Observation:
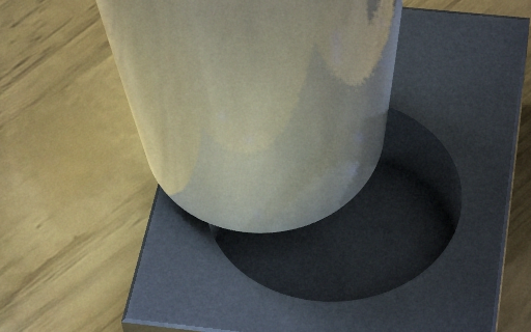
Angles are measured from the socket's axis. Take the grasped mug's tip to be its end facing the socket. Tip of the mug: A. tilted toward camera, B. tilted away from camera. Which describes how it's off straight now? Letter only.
B
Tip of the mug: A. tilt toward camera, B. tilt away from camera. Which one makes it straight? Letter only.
A
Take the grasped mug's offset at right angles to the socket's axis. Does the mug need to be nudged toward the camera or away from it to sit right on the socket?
Toward it
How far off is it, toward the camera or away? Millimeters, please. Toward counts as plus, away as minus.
-15.5 mm
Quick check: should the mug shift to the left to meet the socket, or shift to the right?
It should shift to the right.
